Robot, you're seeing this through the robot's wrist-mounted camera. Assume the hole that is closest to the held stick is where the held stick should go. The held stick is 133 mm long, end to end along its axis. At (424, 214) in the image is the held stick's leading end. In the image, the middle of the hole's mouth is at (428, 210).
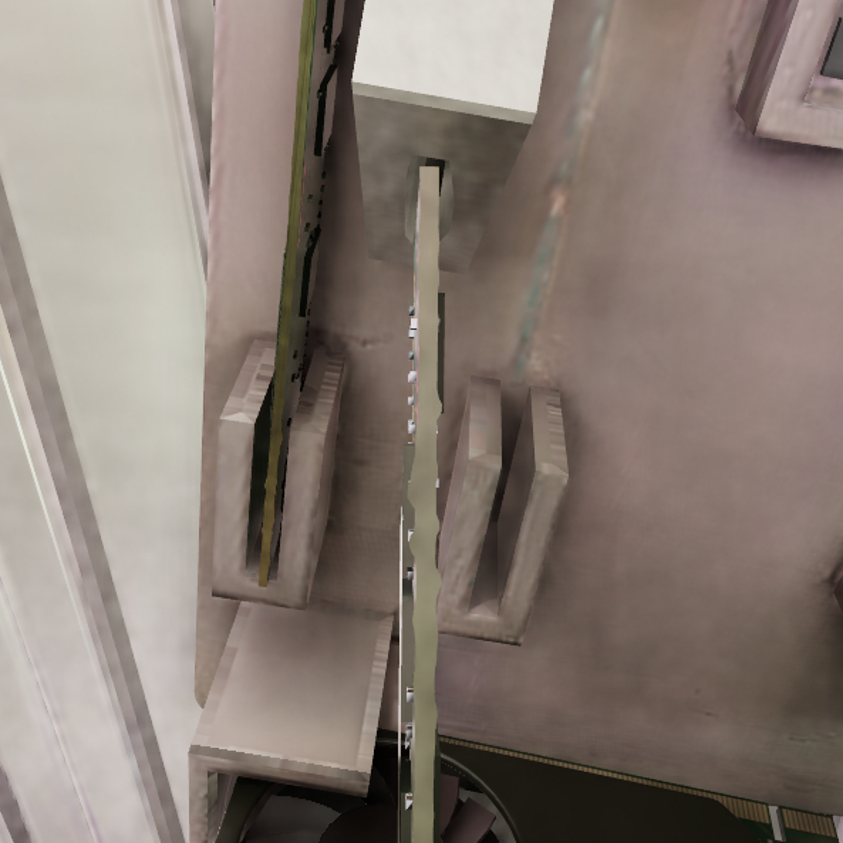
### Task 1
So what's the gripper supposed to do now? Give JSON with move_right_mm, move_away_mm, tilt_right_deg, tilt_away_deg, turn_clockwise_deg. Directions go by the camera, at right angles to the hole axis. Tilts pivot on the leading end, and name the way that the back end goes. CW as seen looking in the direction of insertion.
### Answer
{"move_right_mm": 0.3, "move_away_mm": 10.3, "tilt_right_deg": -9, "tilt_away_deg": -2, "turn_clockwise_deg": 0}
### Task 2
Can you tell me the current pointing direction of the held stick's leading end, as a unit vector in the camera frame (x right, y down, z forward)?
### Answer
[0.01, -1.00, 0.02]
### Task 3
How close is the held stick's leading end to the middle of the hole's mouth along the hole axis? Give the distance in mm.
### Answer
3 mm
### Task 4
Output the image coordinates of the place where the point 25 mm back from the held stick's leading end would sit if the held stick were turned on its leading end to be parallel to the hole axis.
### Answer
(375, 515)
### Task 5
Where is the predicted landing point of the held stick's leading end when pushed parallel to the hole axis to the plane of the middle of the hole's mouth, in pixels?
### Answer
(429, 179)
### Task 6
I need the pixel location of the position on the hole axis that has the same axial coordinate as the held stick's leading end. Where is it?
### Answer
(423, 241)
